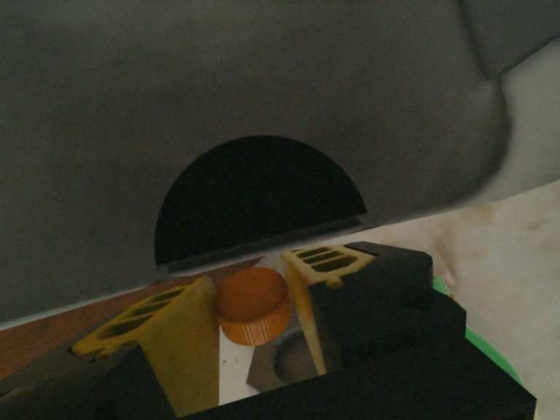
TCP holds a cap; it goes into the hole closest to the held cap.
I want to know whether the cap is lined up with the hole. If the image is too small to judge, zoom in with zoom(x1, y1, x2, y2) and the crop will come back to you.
zoom(140, 170, 390, 420)
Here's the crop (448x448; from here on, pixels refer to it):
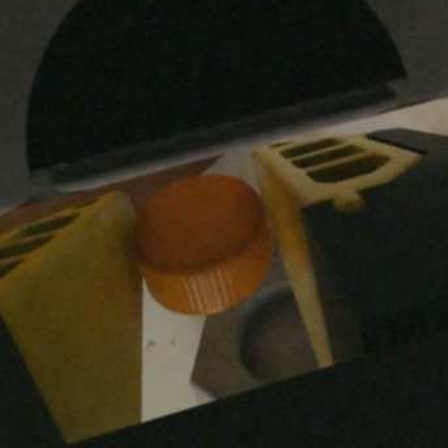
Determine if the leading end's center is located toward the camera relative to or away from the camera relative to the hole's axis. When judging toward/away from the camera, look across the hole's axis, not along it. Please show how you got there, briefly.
Leading end at (209, 256), hole at (292, 327)
Gap along the axis ≈ 33.4 mm
Pushed straight in, it lands at (238, 349)
Its miss has a component of 3.3 px toward the camera
Scale that way ≈ 3.47 px/mm
Offset = 3.3 / 3.47 = 1.0 mm
Final answer: toward
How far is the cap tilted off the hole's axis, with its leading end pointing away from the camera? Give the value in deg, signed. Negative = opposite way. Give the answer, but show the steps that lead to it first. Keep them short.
If it were straight, the cap would be seen about 47° from end-on
It's seen about 44° from end-on
Its rear end leans 47 - 44 = 3° toward the camera, so its leading end points away from the camera
Final answer: 3
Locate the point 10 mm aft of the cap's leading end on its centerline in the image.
(199, 224)
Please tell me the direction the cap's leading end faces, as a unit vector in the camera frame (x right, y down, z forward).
[0.18, 0.87, 0.46]
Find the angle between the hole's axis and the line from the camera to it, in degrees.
37
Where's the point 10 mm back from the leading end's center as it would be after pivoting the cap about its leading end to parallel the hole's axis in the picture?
(199, 223)
